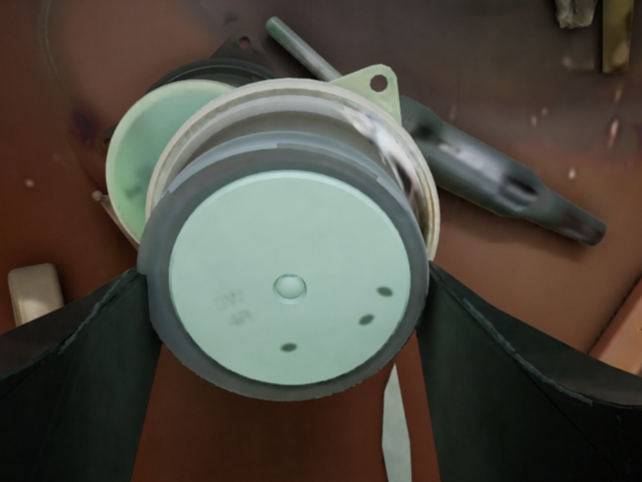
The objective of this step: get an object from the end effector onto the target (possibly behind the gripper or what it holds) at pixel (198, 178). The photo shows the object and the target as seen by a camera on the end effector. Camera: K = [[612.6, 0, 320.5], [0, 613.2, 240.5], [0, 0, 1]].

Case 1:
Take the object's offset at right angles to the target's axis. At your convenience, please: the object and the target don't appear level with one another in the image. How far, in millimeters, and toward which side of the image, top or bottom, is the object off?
Toward the bottom, 10.2 mm
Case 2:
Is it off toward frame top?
No
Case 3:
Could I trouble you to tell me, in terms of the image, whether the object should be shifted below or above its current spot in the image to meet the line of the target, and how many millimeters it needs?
Above, 10.2 mm
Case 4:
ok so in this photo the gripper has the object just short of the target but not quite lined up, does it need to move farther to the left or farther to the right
farther to the left
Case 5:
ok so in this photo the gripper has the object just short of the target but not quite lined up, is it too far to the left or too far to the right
too far to the right
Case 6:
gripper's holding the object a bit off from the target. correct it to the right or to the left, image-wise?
to the left
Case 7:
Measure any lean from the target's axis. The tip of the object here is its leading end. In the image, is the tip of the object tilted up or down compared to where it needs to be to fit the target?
up
